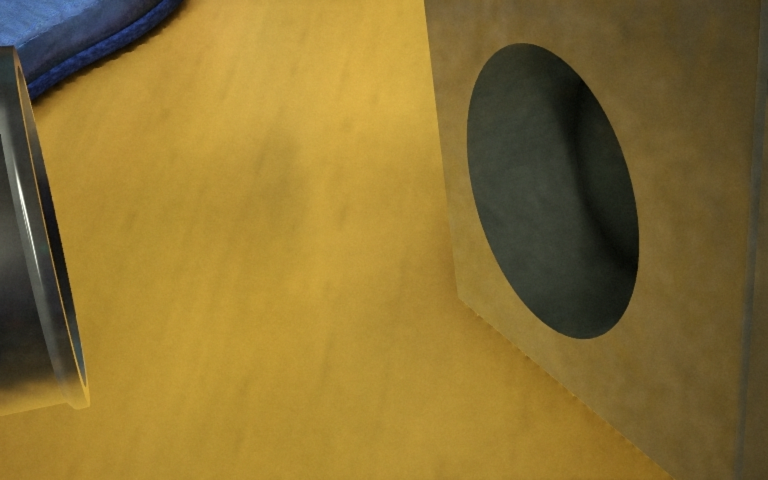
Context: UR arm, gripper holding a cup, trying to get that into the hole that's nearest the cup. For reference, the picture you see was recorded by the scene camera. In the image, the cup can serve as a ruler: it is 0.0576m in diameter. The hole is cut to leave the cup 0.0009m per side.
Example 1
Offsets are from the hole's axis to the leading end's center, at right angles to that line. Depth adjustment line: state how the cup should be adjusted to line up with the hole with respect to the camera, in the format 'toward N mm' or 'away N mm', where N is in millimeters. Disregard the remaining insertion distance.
away 1 mm

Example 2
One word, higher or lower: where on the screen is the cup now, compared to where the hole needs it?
higher

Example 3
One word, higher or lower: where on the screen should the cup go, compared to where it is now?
lower

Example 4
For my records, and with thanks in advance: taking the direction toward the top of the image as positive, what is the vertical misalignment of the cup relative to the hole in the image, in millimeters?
+16 mm

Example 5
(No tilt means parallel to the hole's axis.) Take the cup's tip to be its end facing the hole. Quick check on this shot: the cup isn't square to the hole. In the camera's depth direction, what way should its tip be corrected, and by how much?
Toward the camera, 5°

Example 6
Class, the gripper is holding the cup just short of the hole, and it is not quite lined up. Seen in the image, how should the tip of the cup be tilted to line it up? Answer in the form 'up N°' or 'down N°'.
up 4°

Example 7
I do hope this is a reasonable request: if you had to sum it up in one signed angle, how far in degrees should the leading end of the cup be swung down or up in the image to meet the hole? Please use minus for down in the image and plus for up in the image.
+4°

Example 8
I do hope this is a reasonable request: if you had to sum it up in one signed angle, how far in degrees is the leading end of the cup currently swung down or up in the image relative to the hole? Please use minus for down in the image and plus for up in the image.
-4°
